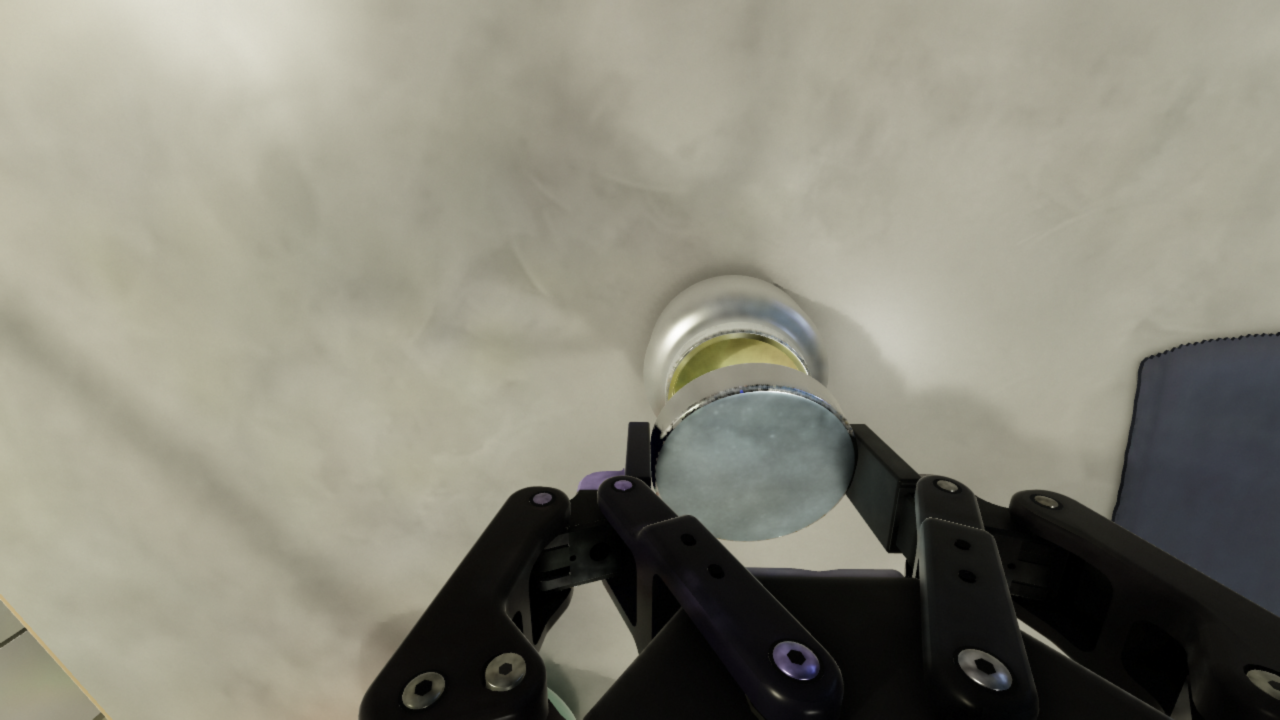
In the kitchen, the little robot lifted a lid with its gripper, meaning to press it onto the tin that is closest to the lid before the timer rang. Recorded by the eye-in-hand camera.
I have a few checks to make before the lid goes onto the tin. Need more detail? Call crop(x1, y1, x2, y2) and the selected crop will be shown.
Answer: crop(600, 280, 920, 600)
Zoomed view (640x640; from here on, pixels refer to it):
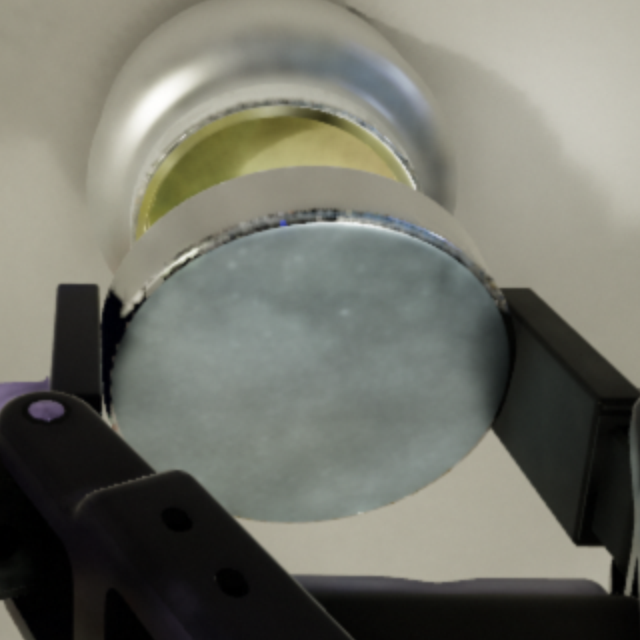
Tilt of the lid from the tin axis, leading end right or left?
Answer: left
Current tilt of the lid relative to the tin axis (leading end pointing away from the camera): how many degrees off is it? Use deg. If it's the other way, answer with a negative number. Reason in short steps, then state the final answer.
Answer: If it were straight, the lid would be seen about 30° from end-on
It's seen about 41° from end-on
Its back end leans 41 - 30 = 11° away from the camera, so its leading end points toward the camera
=> -11
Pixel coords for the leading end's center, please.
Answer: (292, 330)
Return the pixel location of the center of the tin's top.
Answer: (277, 241)
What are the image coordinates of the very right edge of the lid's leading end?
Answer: (490, 293)
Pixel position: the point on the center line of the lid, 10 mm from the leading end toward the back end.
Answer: (303, 371)
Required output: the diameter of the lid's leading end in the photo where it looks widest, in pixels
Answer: 391
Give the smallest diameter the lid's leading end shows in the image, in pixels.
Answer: 300
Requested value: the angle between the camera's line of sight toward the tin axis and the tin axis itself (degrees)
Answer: 25
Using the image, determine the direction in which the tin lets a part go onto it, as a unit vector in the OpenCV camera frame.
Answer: [0.11, -0.33, 0.94]
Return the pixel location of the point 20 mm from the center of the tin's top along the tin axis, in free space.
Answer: (286, 287)
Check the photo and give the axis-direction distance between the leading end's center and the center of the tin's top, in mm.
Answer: 35.6
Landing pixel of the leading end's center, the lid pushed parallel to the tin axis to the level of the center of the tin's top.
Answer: (275, 241)
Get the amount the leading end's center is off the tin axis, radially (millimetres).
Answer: 0.4
